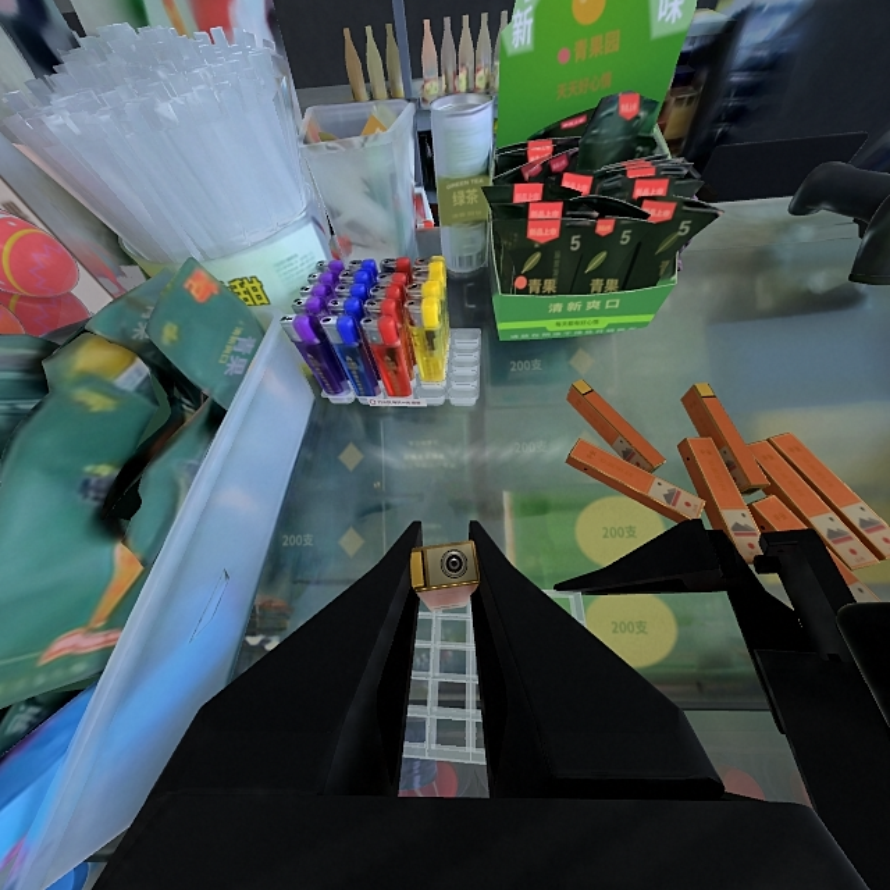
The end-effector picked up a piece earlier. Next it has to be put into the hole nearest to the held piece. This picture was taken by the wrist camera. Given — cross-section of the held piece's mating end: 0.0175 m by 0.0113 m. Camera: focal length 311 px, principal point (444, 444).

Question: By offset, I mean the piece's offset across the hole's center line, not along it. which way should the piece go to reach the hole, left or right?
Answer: right

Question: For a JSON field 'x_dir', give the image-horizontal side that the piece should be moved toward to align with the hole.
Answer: right

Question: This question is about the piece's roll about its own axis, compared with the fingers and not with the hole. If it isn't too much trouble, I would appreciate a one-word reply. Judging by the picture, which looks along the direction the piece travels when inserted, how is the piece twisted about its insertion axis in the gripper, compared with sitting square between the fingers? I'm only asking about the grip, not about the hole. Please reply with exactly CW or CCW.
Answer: CCW

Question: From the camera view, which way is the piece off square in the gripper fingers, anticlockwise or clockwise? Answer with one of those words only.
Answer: anticlockwise

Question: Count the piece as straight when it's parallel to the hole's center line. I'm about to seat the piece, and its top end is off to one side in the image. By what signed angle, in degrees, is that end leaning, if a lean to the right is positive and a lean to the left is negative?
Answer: 4°

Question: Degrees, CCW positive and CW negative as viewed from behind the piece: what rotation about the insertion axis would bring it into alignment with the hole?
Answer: -9°

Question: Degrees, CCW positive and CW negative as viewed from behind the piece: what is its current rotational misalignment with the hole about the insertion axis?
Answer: 9°

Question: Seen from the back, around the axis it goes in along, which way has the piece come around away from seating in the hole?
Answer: Counterclockwise
